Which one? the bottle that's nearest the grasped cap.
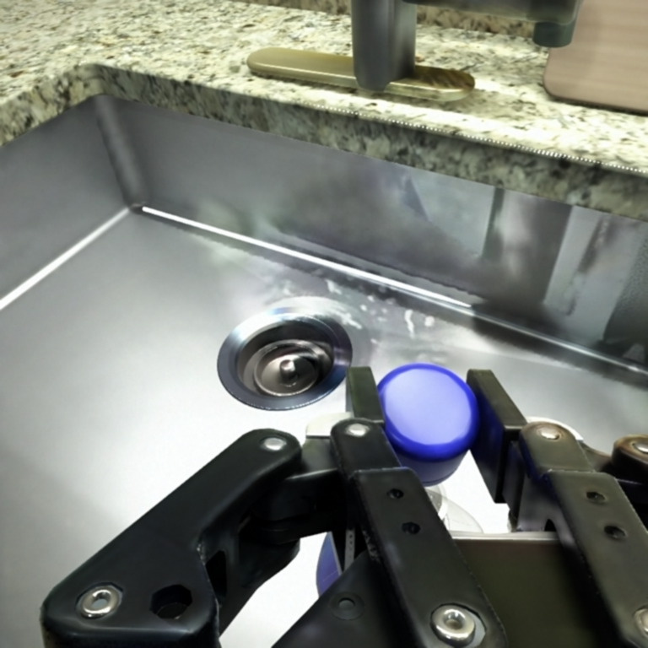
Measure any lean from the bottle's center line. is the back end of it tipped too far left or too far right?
right
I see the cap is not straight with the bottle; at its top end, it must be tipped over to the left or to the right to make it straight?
It must be tipped to the left.
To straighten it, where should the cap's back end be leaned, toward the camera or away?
It should be leaned away from the camera.
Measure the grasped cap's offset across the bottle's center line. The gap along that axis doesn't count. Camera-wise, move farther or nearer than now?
Nearer
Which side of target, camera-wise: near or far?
Far.
